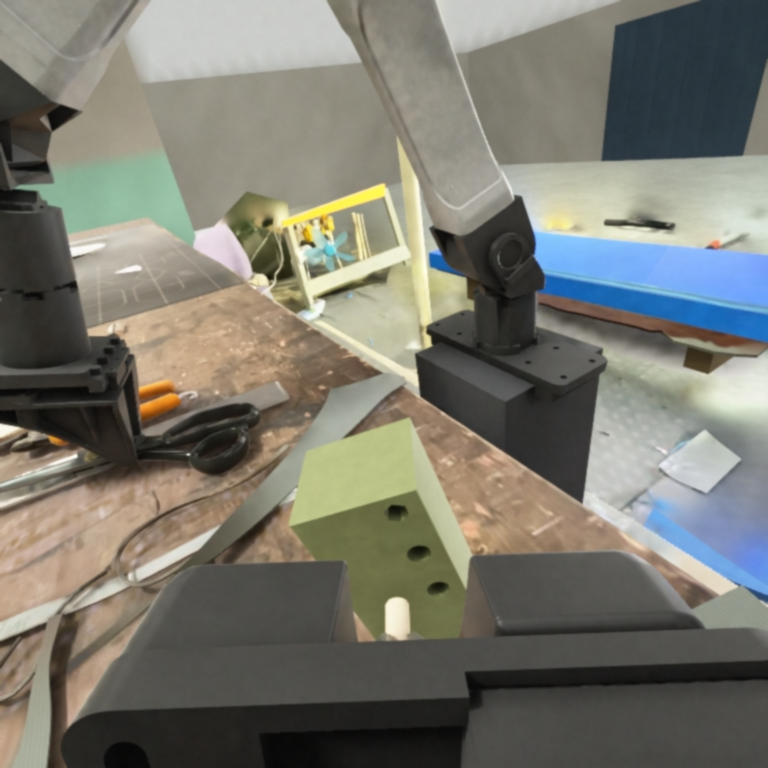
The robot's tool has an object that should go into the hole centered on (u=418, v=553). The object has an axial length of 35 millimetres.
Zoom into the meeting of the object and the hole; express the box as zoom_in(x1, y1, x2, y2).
zoom_in(340, 530, 480, 670)
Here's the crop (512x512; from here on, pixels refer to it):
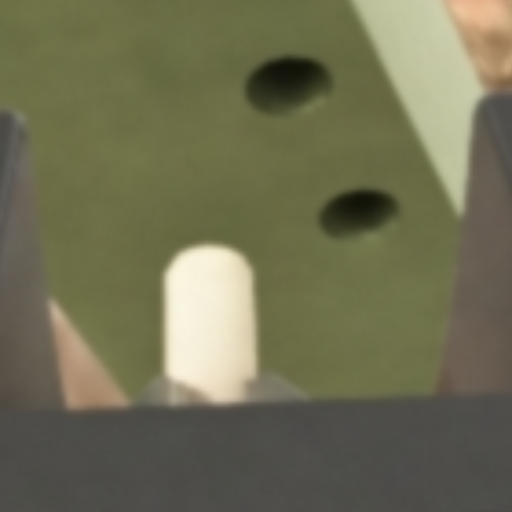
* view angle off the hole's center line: 53°
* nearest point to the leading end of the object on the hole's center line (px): (299, 223)
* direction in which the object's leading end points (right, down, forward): [0.00, -0.69, 0.73]
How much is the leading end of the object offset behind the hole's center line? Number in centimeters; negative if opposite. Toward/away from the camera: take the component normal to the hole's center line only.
0.49
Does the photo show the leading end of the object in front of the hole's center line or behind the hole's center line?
behind
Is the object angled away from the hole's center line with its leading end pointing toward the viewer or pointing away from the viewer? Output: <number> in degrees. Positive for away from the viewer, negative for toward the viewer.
-13
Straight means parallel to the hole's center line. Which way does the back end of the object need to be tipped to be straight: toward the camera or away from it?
The back end needs to be tipped toward the camera.
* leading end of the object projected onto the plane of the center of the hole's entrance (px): (205, 120)
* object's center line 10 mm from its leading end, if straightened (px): (211, 361)
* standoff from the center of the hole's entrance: 1.51 cm
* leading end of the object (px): (209, 257)
